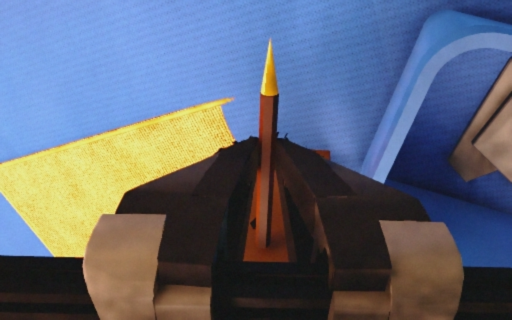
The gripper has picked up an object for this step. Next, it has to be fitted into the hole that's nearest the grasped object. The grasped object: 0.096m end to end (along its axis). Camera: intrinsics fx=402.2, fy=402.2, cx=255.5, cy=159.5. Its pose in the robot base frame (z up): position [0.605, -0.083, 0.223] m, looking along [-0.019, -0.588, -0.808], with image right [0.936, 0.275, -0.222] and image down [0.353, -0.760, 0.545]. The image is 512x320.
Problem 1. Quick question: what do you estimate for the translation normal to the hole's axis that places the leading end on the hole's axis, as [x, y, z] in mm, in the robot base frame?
[-4.9, -2.1, -16.5]
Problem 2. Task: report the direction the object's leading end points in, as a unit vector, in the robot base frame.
[0.26, -0.97, 0.03]
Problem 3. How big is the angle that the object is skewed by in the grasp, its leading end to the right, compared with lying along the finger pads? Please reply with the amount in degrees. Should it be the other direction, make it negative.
-1
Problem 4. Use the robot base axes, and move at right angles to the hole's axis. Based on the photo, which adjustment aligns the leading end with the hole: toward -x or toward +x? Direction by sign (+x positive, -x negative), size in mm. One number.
-5
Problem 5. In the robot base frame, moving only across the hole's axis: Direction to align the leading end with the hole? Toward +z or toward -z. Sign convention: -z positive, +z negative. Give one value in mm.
16
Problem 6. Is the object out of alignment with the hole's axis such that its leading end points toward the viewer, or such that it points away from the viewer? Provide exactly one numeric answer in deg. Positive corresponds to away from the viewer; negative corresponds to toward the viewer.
1
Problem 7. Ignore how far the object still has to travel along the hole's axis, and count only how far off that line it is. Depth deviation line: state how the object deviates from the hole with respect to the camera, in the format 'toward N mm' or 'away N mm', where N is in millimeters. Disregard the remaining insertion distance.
toward 17 mm
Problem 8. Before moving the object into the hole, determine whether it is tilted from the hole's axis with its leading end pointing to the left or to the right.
Left
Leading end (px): [262, 244]
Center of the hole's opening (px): [259, 223]
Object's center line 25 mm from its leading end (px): [264, 202]
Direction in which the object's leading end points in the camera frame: [-0.03, 0.84, 0.54]
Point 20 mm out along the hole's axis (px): [254, 191]
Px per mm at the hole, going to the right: 2.0
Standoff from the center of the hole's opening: 2 mm
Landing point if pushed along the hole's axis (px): [263, 247]
